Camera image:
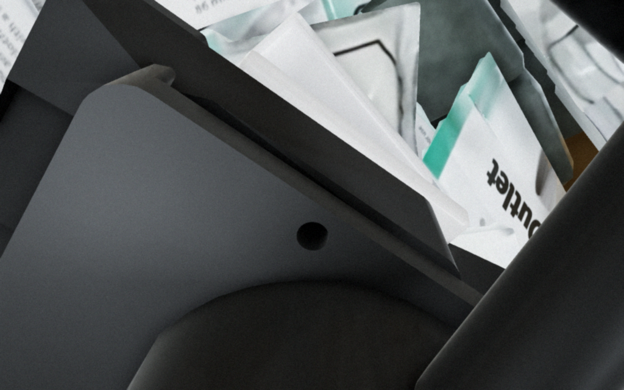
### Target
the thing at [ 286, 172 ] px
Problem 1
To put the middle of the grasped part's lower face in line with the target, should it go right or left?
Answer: Left
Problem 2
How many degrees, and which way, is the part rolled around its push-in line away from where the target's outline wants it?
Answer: 13° counterclockwise.
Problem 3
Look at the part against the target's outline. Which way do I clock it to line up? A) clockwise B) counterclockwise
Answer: A
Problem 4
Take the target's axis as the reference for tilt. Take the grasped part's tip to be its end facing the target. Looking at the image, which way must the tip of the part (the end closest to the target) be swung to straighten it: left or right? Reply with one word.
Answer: left
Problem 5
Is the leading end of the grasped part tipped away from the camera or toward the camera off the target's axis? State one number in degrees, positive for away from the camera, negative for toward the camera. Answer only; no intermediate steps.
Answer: 0
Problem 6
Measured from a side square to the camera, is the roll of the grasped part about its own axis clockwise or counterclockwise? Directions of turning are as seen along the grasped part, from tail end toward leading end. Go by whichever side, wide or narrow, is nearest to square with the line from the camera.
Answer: Clockwise
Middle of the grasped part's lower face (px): (288, 221)
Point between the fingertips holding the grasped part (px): (325, 184)
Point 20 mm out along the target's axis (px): (281, 199)
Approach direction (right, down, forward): [0.05, -0.55, 0.83]
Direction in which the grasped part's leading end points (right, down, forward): [0.14, -0.53, 0.84]
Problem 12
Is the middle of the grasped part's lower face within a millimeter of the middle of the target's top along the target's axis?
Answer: No
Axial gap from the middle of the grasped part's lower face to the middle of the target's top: 33.7 mm
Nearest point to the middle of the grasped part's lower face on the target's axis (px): (278, 220)
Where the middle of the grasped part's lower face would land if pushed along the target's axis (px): (295, 173)
